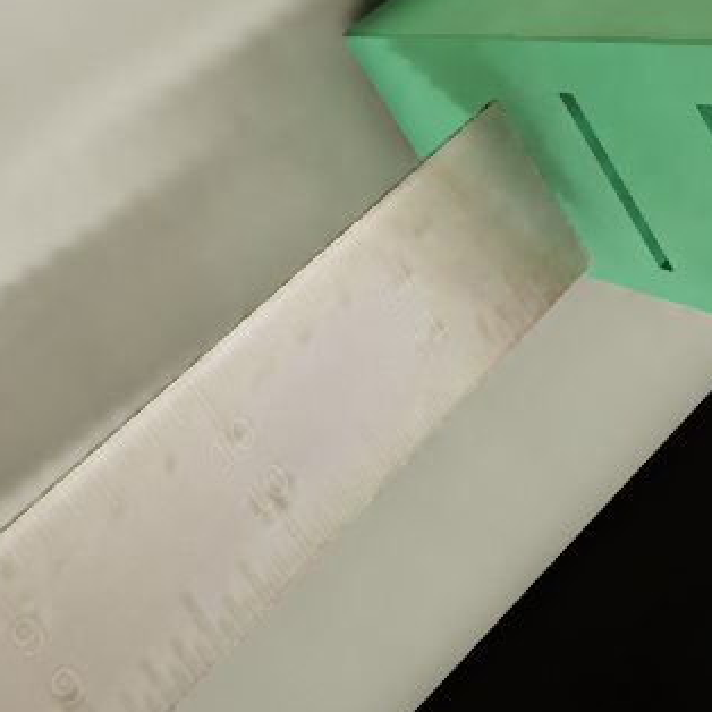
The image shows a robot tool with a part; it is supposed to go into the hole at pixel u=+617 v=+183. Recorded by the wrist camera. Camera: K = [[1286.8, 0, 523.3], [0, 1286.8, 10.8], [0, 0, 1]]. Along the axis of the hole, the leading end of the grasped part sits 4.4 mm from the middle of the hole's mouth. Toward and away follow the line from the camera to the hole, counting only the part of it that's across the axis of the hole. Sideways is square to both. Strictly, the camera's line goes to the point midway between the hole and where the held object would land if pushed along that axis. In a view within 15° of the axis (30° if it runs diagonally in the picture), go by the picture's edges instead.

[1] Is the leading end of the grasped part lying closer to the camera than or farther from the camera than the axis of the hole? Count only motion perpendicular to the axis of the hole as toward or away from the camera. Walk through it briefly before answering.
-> Leading end at (544, 181), hole at (617, 183)
Gap along the axis ≈ 4.4 mm
Pushed straight in, it lands at (567, 160)
Its miss has a component of 21.8 px farther from the camera
Scale that way ≈ 3.12 px/mm
Offset = 21.8 / 3.12 = 7.0 mm
Answer: farther
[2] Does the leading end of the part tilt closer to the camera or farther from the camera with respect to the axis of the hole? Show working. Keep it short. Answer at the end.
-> If it were straight, the part would be seen about 68° from end-on
It's seen about 59° from end-on
Its back end leans 68 - 59 = 9° closer to the camera, so its leading end points farther from the camera
Answer: farther
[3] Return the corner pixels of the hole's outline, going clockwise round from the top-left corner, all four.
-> (557, 92), (571, 93), (675, 272), (659, 268)
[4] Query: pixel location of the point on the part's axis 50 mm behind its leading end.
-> (255, 460)
